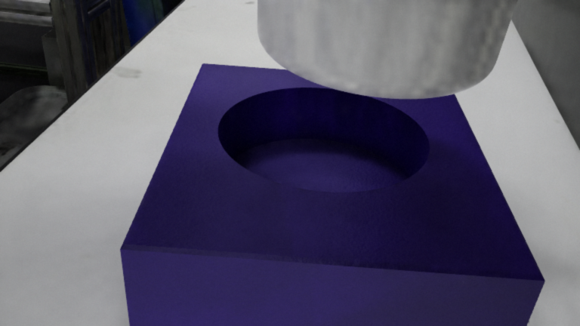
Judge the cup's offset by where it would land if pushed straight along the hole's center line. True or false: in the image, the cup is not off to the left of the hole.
True
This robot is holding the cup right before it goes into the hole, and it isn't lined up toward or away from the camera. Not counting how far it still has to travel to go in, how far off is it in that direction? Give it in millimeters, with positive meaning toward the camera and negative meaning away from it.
+8 mm
